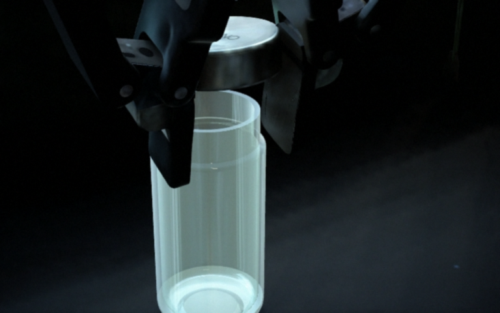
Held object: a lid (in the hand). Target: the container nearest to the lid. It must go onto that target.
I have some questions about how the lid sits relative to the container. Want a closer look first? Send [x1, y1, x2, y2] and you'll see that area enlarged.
[100, 0, 310, 210]
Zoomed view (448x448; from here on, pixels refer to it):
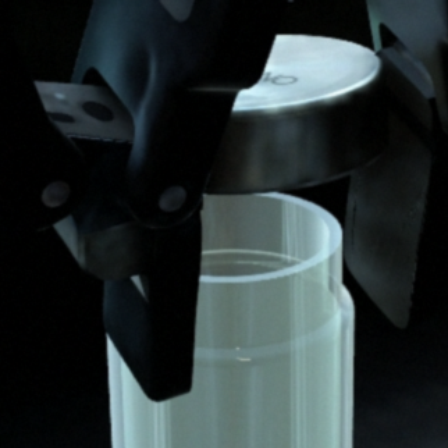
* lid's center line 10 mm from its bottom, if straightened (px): [255, 92]
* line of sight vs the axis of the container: 65°
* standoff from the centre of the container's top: 17 mm
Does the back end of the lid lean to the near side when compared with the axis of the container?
no
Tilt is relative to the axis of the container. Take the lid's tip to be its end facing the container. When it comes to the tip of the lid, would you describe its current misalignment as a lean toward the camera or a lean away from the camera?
Toward
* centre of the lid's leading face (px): [255, 150]
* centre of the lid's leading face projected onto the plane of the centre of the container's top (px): [255, 244]
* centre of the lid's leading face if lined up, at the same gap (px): [228, 139]
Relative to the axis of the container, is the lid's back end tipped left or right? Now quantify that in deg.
left, 4°
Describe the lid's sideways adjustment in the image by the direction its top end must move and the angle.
Right, 4°
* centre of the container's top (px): [229, 232]
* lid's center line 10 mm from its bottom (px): [250, 91]
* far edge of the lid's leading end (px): [254, 110]
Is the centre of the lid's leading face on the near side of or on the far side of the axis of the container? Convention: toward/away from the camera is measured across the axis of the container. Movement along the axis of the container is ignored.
near side
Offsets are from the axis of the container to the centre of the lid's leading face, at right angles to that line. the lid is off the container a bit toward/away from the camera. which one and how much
toward, 5 mm
